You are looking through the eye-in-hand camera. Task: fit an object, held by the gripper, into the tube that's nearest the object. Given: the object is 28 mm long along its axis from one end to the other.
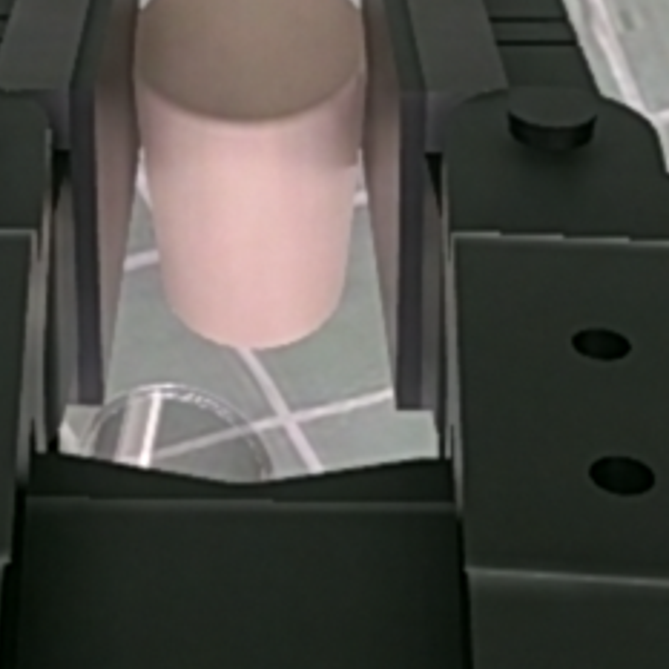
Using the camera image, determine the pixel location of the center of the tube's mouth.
(175, 469)

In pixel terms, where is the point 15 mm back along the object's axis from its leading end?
(251, 154)

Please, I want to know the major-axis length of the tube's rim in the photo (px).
182

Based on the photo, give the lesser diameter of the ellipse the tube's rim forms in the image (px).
152

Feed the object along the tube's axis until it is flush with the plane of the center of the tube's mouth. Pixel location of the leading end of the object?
(192, 498)

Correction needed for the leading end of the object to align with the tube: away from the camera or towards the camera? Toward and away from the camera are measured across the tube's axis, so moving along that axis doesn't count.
Away

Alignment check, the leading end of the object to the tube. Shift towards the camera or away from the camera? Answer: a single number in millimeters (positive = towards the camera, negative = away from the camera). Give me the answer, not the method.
-2.6

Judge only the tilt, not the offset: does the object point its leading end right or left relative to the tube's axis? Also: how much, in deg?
11° right

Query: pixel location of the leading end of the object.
(253, 278)

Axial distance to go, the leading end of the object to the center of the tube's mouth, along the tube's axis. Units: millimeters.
31.2 mm
